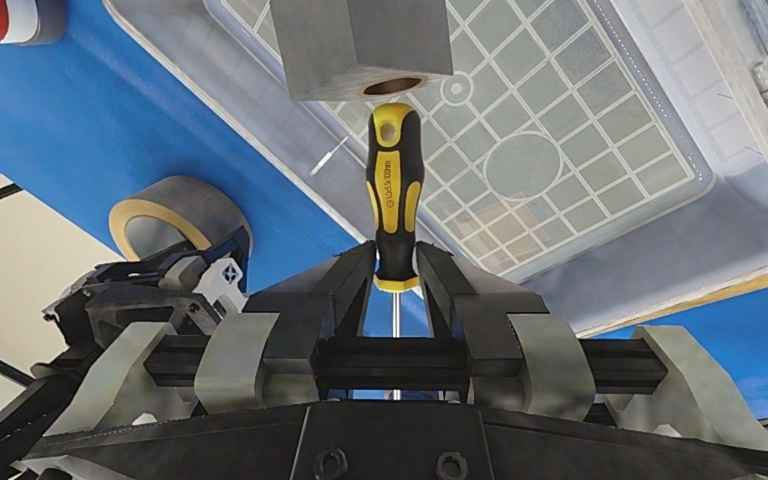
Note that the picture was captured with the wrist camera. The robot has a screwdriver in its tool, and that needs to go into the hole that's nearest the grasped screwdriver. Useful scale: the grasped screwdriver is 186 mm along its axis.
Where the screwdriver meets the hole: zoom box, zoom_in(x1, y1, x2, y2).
zoom_in(270, 10, 560, 300)
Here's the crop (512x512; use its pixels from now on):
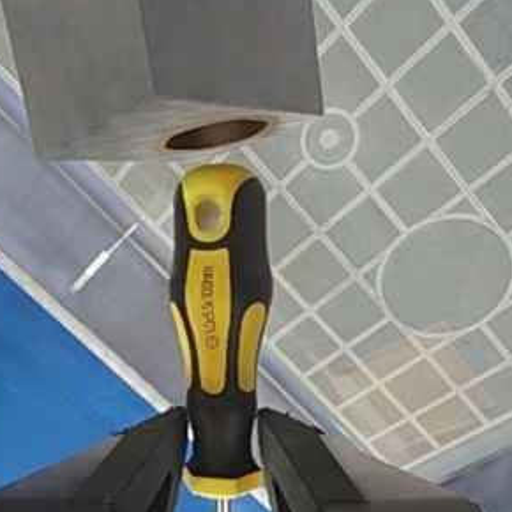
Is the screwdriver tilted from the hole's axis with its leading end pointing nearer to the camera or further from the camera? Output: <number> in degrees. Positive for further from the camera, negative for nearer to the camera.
1
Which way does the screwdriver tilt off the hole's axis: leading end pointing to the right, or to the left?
Right
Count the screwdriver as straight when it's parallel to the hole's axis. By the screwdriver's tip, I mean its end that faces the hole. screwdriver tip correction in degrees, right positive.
-9
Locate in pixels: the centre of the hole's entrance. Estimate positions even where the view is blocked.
(215, 135)
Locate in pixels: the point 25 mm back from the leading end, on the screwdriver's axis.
(220, 265)
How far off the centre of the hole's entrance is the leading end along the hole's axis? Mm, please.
7 mm
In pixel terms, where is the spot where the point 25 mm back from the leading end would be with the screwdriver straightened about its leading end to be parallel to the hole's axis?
(235, 264)
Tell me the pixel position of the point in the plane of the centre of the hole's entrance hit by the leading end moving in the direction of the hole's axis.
(215, 135)
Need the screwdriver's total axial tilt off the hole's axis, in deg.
9
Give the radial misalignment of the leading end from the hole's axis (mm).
0
